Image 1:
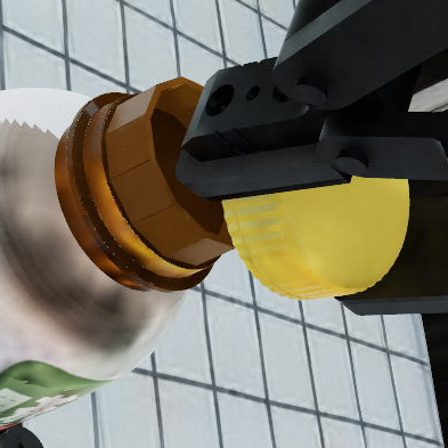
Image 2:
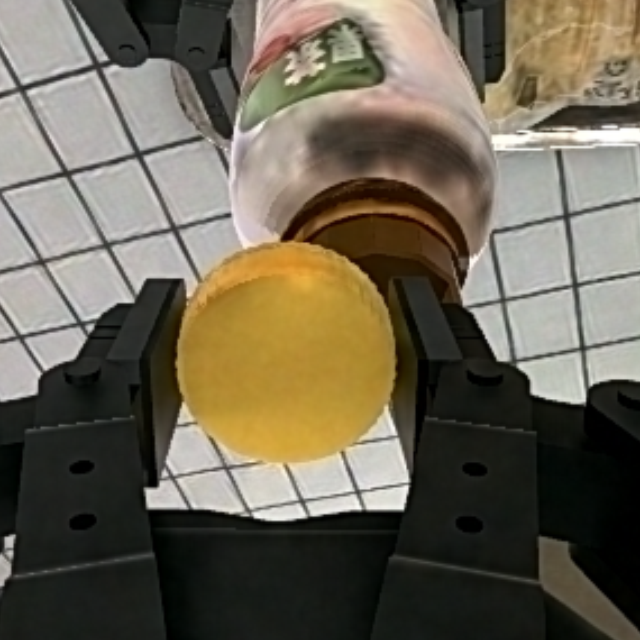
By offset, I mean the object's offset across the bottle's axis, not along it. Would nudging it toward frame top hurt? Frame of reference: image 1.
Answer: No
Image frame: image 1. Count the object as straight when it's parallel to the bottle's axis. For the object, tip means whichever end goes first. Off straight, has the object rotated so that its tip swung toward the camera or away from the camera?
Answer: Away from the camera
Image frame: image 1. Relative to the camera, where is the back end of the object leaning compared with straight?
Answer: Toward the camera
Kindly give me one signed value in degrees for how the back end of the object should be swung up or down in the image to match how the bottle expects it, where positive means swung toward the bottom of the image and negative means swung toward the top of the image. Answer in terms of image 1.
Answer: -11.3°
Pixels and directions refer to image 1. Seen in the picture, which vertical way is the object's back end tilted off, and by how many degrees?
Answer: Down, 11.3°
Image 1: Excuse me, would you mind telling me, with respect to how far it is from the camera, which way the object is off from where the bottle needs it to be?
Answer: Too far from the camera
